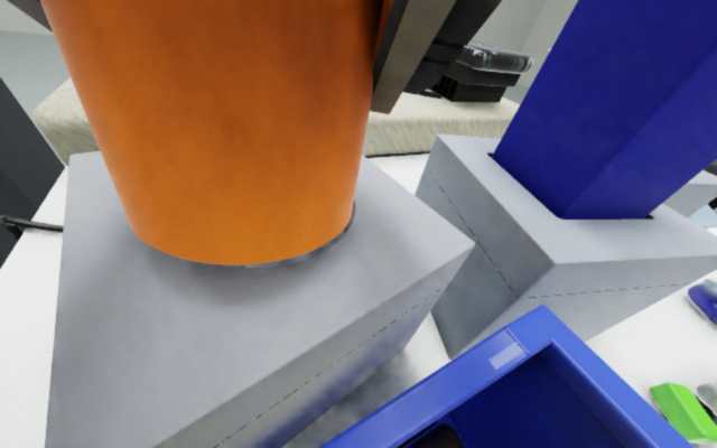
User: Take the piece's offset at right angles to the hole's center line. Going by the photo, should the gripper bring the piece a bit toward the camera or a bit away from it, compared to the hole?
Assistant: A bit away from the camera, 11 mm.
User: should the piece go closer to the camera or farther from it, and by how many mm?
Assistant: farther from the camera, 11 mm
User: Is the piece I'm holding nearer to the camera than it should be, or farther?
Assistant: It's nearer than it should be.
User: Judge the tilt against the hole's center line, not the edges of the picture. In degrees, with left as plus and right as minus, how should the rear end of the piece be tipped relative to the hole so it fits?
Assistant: +4°
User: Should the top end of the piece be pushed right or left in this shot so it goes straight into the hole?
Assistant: Left.
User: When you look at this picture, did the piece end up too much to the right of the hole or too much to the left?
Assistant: left
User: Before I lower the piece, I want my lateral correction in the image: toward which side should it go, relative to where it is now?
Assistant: The right.
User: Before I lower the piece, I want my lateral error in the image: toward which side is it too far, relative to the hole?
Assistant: The left.
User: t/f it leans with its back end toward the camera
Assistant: false
